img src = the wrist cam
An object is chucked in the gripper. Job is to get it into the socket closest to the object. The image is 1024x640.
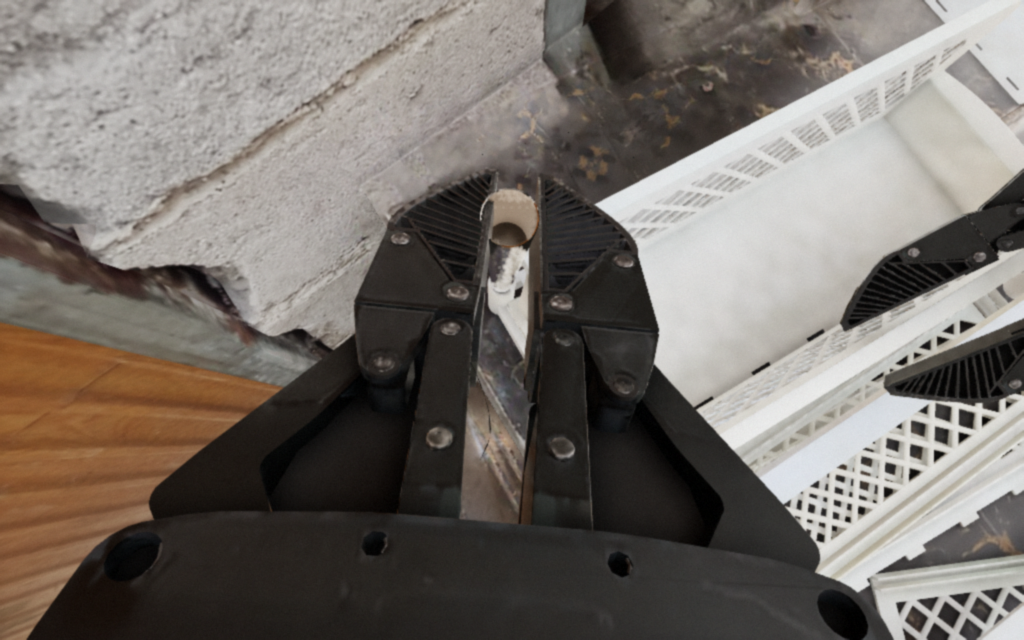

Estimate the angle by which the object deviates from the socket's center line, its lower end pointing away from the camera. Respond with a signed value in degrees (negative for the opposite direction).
14
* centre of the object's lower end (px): (501, 281)
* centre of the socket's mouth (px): (501, 283)
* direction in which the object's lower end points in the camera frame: [-0.03, -0.01, 1.00]
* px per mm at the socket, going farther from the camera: 1.3
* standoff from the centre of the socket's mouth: 4 mm
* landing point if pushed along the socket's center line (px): (501, 282)
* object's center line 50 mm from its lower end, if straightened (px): (503, 255)
